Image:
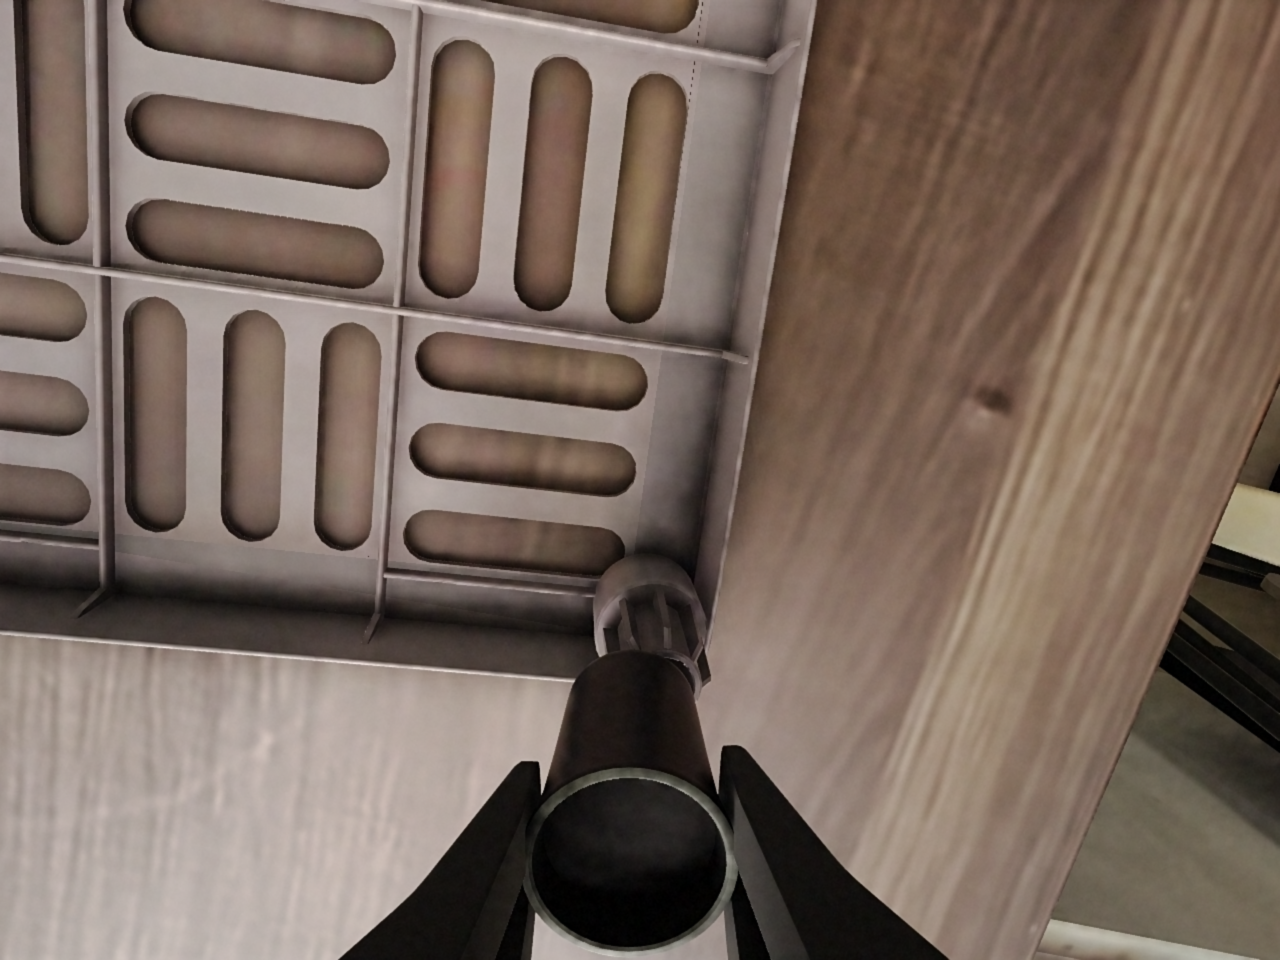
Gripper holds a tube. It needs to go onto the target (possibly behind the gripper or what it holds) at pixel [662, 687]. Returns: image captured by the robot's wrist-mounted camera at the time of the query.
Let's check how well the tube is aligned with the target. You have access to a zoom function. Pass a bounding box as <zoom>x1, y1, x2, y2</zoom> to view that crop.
<zoom>450, 550, 770, 870</zoom>
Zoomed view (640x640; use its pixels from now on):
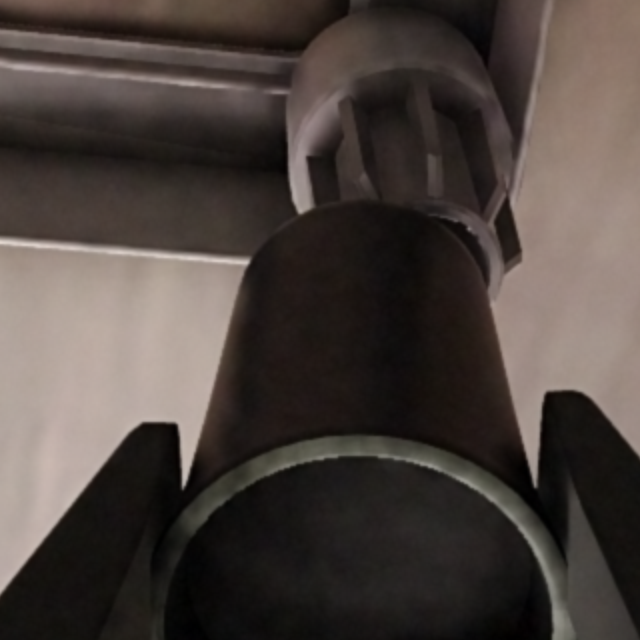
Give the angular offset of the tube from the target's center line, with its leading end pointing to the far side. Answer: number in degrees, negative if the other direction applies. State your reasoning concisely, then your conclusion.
If it were straight, the tube would be seen about 30° from end-on
It's seen about 29° from end-on
Its rear end leans 30 - 29 = 1° to the near side, so its leading end points to the far side
=> 1
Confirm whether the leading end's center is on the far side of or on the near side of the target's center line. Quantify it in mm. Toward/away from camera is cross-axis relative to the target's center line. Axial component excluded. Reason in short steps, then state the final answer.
Leading end at (362, 309), target at (424, 274)
Gap along the axis ≈ 1.4 mm
Pushed straight on, it lands at (361, 300)
Its miss has a component of 14.1 px to the far side
Scale that way ≈ 10.03 px/mm
Offset = 14.1 / 10.03 = 1.4 mm
=> Far side, 1.4 mm
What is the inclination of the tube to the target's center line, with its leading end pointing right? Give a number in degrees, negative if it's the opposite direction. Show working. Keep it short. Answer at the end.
Leading end at (362, 309)
30 mm back along its center line: (359, 528)
If it were straight, that would be at (393, 530)
The difference has a component of 32.9 px left
At about 14.4 px/mm, that's 32.9 / 14.4 = 2.3 mm
Its rear end leans asin(2.3 / 30) = 4° that way, so its leading end points right
=> 4
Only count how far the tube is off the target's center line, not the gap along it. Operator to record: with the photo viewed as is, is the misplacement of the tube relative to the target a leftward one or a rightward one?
Leftward
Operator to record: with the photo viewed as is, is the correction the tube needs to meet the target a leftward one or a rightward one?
Rightward
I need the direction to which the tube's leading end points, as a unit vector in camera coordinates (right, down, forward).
[0.00, -0.21, 0.98]
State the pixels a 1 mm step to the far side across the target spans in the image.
10.0
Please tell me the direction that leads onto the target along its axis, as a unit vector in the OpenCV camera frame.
[-0.08, -0.22, 0.97]
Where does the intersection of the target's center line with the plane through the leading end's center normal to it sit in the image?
(426, 281)
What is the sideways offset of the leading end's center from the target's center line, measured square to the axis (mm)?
6.2 mm
